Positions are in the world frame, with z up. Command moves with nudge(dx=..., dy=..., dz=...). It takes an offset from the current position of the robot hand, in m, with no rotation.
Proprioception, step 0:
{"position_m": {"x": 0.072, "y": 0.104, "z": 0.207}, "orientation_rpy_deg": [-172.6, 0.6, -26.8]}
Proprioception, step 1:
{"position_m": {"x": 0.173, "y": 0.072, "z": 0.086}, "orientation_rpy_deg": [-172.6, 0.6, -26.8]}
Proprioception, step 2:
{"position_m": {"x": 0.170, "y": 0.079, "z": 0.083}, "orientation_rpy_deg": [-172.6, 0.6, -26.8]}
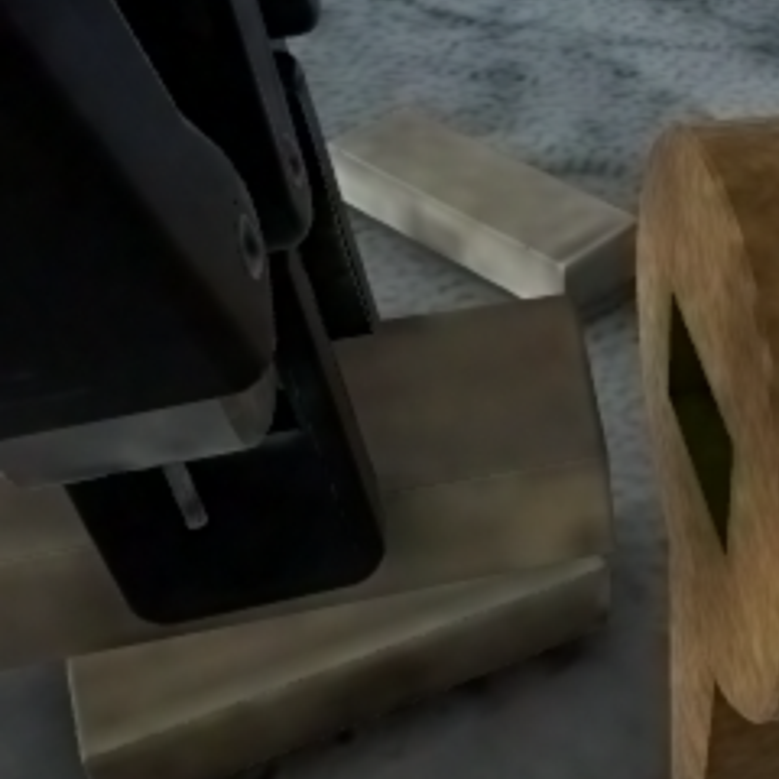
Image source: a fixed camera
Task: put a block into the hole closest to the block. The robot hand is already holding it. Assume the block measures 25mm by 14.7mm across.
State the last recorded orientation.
[-172.6, 0.6, -26.8]

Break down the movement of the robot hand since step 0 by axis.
{"x": 0.098, "y": -0.025, "z": -0.124}
